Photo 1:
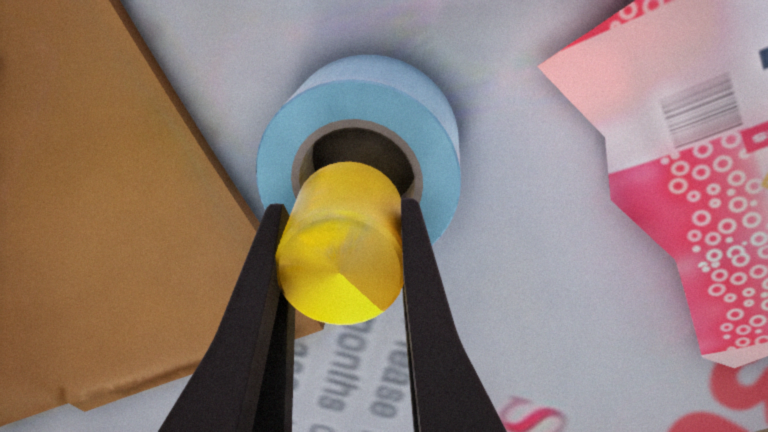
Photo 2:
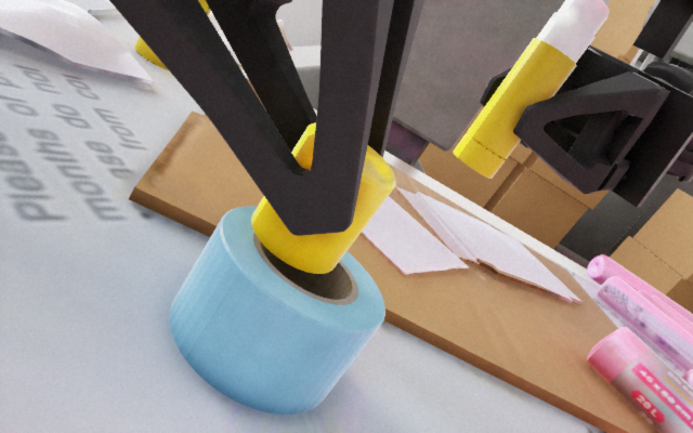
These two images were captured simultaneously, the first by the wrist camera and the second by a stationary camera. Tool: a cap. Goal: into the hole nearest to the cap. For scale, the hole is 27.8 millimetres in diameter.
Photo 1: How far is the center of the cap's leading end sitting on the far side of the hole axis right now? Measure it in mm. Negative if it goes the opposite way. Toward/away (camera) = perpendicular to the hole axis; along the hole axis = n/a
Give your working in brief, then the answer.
Photo 1: leading end at (349, 212), hole at (356, 183)
Photo 2: leading end at (295, 238), hole at (307, 262)
Let g be the gap along the axis, d the offset away from photo 1's camera, and s the offset to the right in photo 1
s ≈ 0.7 mm
In photo 1 it looks 7.1 mm out along the axis: 0.42 g + 0.91 d - 0.01 s = 7.1
In photo 2 it looks 3.4 mm out along the axis: 0.91 g + 0.19 d - 0.37 s = 3.4
Solving: g = 2.6 mm, d = 6.6 mm
=> 6.6

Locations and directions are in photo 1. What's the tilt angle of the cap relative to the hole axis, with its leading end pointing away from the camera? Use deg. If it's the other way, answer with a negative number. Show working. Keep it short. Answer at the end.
If it were straight, the cap would be seen about 28° from end-on
It's seen about 24° from end-on
Its back end leans 28 - 24 = 4° towards the camera, so its leading end points away from the camera
=> 4

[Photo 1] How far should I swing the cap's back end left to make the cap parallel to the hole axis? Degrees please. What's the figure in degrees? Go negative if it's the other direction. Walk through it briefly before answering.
Leading end at (349, 212)
20 mm back along its center line: (343, 251)
If it were straight, that would be at (335, 254)
The difference has a component of 6.6 px right
At about 4.78 px/mm, that's 6.6 / 4.78 = 1.4 mm
Its back end leans asin(1.4 / 20) = 4° that way, so its leading end points left
=> 4

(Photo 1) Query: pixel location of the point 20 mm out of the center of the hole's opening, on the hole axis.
(343, 221)

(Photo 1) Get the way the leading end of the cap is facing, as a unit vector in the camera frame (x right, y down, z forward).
[0.01, -0.41, 0.91]

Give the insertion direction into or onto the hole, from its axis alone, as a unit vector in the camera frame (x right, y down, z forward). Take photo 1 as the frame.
[0.10, -0.44, 0.89]

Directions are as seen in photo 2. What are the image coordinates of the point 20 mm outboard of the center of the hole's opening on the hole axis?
(348, 202)

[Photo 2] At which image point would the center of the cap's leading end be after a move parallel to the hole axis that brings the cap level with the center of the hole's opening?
(290, 246)

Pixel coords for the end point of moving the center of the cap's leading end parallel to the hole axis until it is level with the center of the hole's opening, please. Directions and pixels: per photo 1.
(350, 207)

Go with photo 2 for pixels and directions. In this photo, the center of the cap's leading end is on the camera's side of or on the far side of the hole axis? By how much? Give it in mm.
2.6 mm to the far side

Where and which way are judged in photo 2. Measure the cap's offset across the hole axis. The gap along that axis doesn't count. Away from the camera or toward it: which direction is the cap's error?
Away from the camera.
